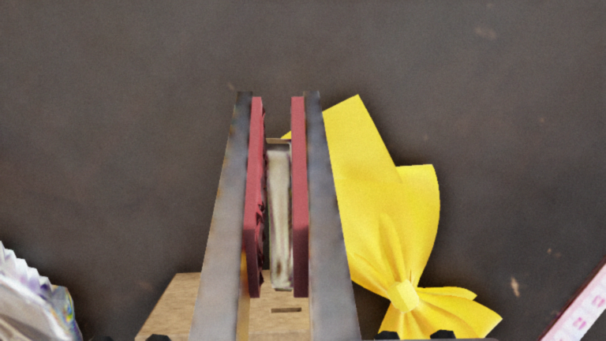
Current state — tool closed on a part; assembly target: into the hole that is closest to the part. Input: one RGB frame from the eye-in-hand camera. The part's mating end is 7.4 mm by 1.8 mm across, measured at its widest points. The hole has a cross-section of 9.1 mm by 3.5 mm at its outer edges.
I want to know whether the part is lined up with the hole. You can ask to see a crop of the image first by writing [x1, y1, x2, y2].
[200, 160, 380, 340]
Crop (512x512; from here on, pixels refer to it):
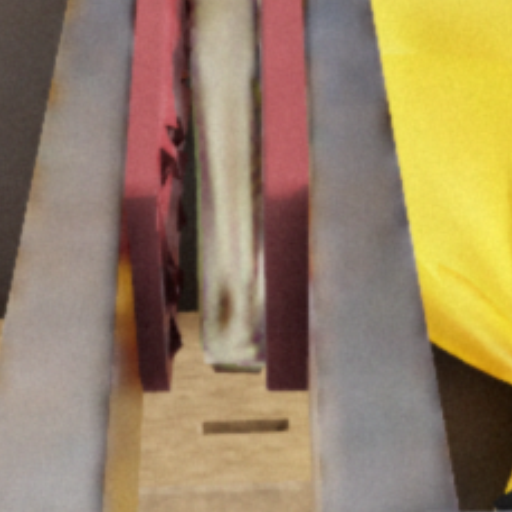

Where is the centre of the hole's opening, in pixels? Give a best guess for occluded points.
(243, 426)

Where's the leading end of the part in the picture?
(237, 371)

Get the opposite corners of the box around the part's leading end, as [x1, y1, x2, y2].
[206, 366, 268, 375]

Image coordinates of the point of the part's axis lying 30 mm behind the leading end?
(228, 102)

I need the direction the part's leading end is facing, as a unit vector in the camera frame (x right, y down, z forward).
[0.01, 0.89, 0.45]

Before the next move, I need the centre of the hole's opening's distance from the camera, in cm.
18.3 cm

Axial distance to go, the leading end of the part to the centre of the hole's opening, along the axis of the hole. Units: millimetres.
6.3 mm

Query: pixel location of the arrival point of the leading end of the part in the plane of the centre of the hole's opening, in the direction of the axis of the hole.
(240, 432)

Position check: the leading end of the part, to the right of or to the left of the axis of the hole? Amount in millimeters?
left, 0.3 mm

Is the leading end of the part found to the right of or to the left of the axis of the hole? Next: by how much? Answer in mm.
left, 0.3 mm

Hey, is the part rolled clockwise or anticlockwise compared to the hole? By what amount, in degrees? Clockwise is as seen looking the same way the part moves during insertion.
clockwise, 6°

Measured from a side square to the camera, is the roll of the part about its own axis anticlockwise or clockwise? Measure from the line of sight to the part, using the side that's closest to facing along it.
clockwise

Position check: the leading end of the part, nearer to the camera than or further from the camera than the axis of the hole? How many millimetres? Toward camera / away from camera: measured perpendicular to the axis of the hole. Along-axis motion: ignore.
nearer, 1.5 mm

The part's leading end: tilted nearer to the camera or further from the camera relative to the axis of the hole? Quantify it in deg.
further, 18°

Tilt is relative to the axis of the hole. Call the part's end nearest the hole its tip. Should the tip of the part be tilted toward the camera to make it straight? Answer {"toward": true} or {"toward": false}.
{"toward": true}

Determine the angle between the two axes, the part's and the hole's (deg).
18°
